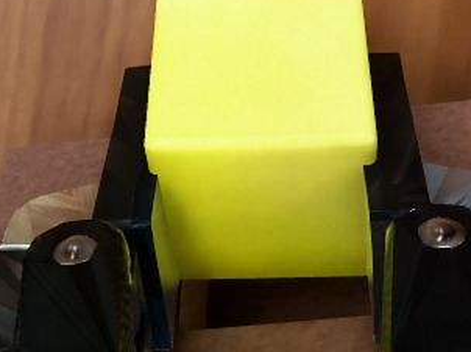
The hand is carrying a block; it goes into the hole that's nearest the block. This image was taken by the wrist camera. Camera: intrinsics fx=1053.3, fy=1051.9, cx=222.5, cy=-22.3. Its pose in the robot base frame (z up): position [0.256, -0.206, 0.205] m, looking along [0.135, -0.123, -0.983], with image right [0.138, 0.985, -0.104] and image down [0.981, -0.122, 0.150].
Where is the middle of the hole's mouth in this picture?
(288, 235)
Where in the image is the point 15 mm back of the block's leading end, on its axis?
(266, 127)
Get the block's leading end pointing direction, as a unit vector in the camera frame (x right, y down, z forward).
[0.06, 0.76, 0.65]
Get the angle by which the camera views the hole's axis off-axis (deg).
46 degrees
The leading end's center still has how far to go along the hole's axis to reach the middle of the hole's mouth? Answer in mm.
5.0 mm
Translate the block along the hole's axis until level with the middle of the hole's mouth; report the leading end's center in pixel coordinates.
(274, 219)
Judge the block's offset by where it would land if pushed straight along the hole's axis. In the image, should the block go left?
No
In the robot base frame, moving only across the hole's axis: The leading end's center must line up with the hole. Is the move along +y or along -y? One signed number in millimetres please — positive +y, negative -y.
2.1
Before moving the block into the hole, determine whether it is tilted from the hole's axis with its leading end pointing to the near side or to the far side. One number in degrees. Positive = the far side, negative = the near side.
11
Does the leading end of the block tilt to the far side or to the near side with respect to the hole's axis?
Far side
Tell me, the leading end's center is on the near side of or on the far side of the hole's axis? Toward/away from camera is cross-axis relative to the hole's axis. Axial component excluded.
Far side
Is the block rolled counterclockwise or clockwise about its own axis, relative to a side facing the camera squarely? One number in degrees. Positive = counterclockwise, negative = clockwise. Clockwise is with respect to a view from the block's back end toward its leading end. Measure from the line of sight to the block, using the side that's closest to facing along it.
-2
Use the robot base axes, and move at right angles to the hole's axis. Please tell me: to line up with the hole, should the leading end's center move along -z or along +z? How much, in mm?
+z, 3.4 mm
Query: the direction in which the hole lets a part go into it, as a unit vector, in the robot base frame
[0.92, 0.00, -0.38]
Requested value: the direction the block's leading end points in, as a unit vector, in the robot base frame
[0.84, -0.11, -0.53]
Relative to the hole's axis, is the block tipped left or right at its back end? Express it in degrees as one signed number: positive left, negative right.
-5
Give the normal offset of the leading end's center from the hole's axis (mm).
4.2 mm
